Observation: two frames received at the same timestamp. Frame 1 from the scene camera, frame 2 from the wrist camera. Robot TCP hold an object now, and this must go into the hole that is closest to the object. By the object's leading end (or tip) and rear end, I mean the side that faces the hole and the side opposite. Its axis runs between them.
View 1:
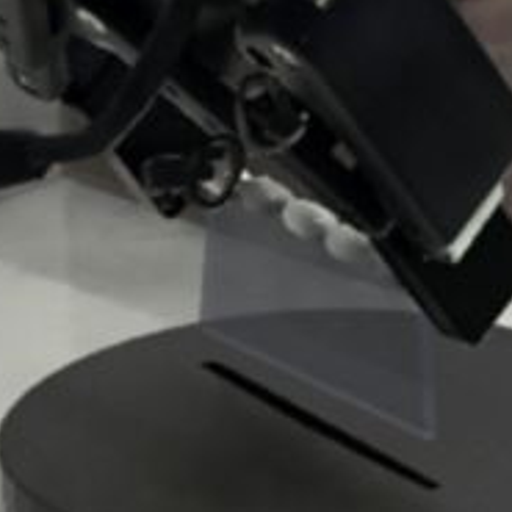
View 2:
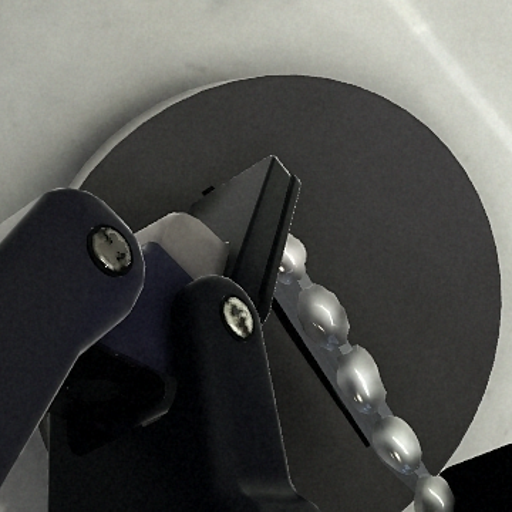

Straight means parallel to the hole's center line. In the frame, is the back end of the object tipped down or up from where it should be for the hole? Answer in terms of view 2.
up
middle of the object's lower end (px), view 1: (314, 383)
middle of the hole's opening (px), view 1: (316, 424)
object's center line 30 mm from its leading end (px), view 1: (309, 228)
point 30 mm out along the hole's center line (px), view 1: (309, 271)
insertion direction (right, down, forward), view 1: [0.04, 0.94, 0.34]
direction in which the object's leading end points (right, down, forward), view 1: [0.03, 0.95, 0.31]
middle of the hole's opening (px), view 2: (291, 322)
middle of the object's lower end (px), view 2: (301, 330)
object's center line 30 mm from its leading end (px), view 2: (355, 373)
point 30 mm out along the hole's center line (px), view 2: (338, 367)
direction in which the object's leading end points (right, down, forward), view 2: [-0.34, 0.03, 0.94]
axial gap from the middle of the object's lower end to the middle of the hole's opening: 8 mm
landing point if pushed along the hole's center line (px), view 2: (291, 320)
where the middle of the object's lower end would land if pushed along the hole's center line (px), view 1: (315, 423)
